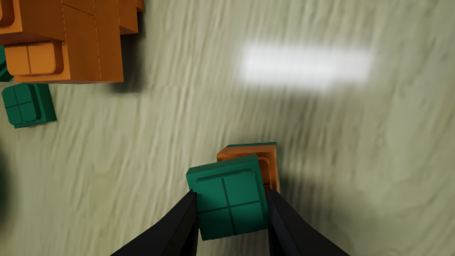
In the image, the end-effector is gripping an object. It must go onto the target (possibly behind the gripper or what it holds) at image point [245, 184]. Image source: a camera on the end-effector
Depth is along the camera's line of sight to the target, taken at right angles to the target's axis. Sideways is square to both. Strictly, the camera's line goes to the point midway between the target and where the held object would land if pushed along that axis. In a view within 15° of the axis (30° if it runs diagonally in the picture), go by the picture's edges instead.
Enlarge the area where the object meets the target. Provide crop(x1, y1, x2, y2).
crop(160, 126, 290, 256)
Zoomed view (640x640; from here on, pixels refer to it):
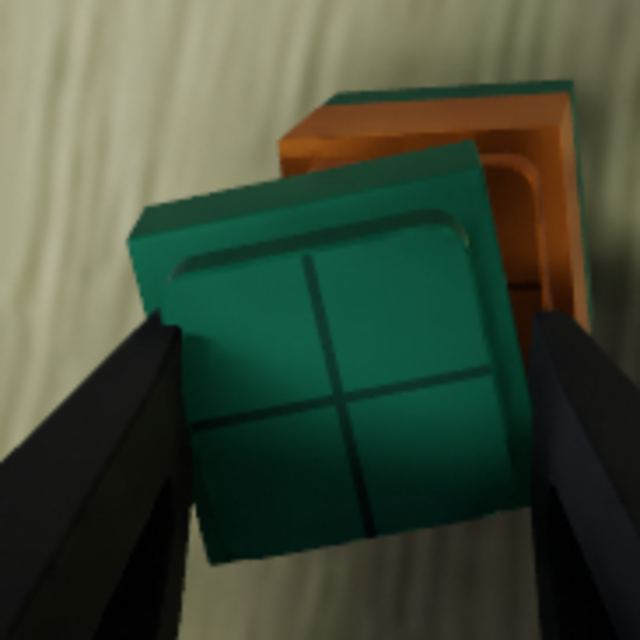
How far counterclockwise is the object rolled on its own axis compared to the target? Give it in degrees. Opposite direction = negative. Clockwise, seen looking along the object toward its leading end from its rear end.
+6
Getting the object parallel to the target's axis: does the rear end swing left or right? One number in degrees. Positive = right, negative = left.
-11
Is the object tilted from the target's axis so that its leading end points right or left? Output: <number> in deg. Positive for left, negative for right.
+11
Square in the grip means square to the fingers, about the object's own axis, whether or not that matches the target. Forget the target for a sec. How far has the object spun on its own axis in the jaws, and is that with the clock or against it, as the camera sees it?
12 degrees against the clock
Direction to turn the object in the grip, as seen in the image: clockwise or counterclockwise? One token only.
clockwise
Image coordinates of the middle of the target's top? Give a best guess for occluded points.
[420, 288]
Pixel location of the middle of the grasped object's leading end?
[343, 330]
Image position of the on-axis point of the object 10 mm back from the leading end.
[341, 376]
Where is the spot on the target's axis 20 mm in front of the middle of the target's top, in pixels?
[384, 361]
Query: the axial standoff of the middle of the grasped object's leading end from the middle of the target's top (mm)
17.5 mm
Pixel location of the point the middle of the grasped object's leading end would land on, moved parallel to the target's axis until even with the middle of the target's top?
[380, 270]
